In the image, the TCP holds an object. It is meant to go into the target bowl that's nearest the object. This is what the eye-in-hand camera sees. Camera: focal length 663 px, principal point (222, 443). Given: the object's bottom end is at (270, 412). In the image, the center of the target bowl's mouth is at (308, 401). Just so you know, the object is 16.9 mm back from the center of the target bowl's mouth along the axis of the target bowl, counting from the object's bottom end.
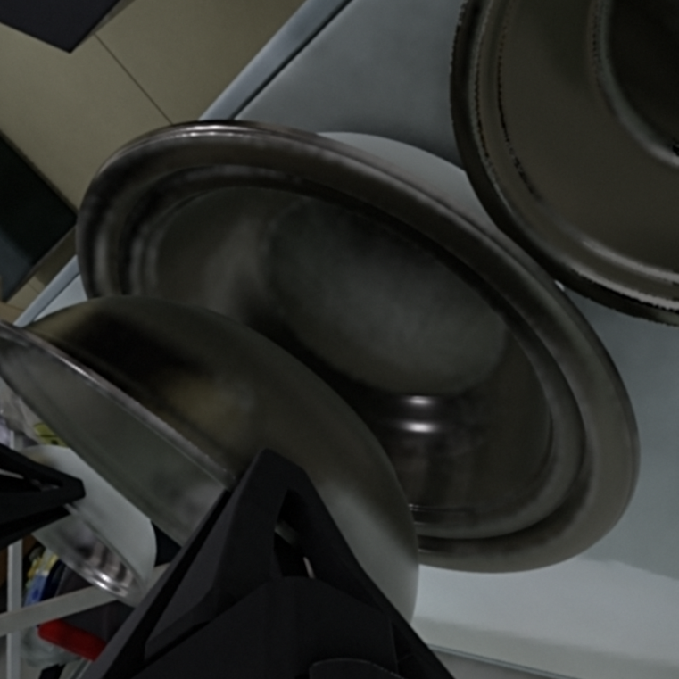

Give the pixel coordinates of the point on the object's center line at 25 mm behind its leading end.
(233, 456)
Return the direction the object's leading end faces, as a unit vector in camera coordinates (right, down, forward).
[0.62, -0.75, 0.24]
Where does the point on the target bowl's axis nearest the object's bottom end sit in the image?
(289, 430)
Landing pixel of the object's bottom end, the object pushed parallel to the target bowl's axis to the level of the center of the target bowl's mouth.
(290, 383)
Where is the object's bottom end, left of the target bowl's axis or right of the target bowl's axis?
left
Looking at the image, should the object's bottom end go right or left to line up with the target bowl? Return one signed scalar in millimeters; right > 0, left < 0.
11.2
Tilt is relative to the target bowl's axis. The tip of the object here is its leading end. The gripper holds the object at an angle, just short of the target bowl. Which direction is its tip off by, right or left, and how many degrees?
Right, 4 degrees
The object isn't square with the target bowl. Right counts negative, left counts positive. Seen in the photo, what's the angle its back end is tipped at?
4°
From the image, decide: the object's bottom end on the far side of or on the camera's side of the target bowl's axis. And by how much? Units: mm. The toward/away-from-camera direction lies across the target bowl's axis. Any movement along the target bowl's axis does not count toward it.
3.9 mm to the camera's side
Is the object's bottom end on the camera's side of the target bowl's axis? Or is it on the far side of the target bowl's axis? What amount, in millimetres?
3.9 mm to the camera's side
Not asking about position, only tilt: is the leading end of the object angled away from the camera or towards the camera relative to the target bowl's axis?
towards
